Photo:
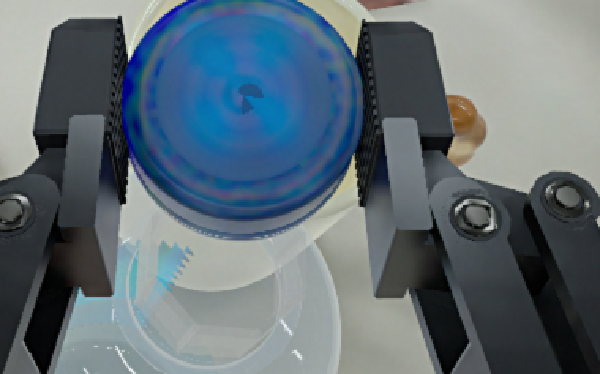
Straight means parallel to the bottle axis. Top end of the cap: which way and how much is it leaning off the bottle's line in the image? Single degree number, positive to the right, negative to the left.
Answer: -12°

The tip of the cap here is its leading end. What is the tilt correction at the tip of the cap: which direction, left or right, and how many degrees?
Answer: Left, 12°

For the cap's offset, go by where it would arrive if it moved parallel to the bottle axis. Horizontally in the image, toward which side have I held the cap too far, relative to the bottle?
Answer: The left.

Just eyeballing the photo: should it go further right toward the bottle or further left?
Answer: It should go further right.

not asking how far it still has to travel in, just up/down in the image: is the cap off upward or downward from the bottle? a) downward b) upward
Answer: b

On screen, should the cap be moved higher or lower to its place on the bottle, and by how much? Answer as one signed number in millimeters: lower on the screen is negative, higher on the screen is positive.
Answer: -13.3 mm

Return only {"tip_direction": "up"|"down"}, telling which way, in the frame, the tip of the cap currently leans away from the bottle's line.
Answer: {"tip_direction": "up"}

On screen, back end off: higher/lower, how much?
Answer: Lower, 10°
